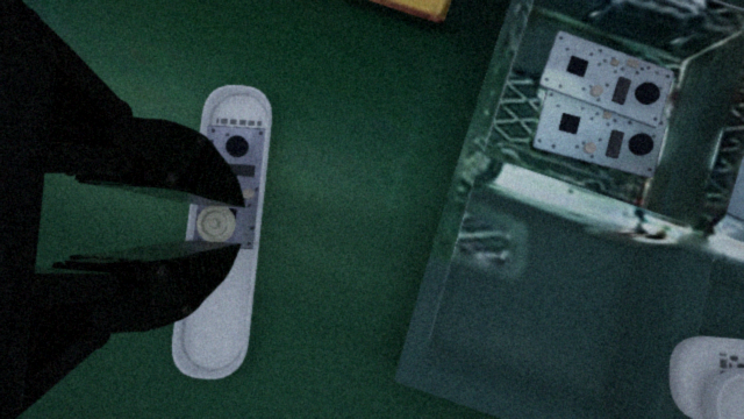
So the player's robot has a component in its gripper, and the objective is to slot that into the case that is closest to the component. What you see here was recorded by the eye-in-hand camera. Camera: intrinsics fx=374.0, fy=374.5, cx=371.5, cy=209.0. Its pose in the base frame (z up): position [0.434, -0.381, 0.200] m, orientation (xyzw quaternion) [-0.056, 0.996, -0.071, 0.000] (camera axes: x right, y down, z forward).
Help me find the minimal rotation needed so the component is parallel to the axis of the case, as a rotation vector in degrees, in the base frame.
[6, -1, 0]

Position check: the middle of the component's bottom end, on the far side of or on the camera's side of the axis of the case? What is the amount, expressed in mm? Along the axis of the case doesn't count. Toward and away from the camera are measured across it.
2.3 mm to the camera's side

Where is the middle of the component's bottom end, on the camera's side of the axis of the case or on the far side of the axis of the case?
Camera's side

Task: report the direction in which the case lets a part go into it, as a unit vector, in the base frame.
[0.00, 0.00, -1.00]

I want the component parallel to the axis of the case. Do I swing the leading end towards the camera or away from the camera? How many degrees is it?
0 degrees

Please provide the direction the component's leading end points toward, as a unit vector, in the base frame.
[-0.02, -0.10, -1.00]

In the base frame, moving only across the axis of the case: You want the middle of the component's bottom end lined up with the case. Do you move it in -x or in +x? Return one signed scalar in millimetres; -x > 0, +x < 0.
-2.2
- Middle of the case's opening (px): [223, 224]
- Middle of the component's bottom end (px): [216, 223]
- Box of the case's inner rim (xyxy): [170, 86, 270, 376]
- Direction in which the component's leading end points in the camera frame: [0.02, 0.05, 1.00]
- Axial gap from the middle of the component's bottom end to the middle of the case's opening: 13.2 mm
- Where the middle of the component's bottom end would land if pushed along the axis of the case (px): [227, 226]
